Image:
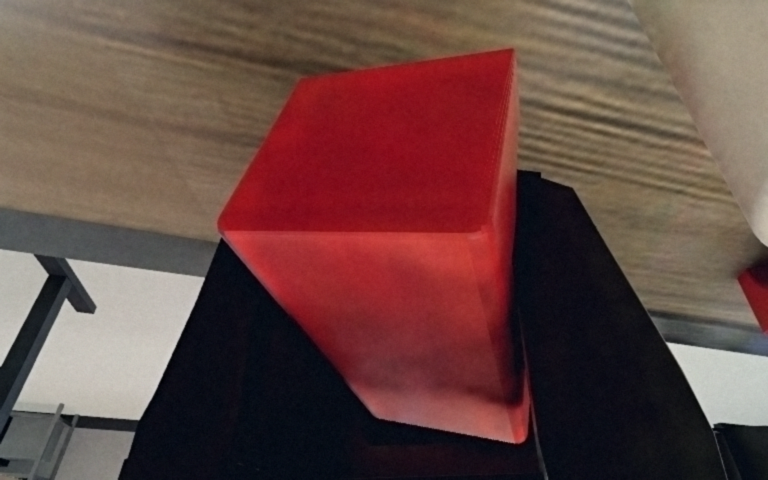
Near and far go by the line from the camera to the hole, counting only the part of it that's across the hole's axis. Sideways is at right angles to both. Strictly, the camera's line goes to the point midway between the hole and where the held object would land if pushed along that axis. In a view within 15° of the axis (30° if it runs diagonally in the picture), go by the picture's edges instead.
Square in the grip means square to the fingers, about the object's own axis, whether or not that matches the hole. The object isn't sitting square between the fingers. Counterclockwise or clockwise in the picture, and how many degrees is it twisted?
Clockwise, 13°

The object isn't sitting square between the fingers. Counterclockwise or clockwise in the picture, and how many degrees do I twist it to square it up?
Counterclockwise, 13°

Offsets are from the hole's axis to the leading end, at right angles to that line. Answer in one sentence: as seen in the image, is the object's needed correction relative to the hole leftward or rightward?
Its needed correction is leftward.

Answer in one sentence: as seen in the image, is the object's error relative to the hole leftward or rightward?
Its error is rightward.

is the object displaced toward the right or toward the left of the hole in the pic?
toward the right

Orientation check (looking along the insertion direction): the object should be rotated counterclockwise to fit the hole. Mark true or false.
True

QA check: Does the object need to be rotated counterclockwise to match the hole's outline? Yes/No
Yes

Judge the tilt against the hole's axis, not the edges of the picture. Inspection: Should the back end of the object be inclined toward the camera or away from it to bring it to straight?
The back end should be inclined 5° toward the camera.

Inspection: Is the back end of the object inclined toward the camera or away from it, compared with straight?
The back end is inclined 5° away from the camera.

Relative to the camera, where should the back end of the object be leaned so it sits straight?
Toward the camera
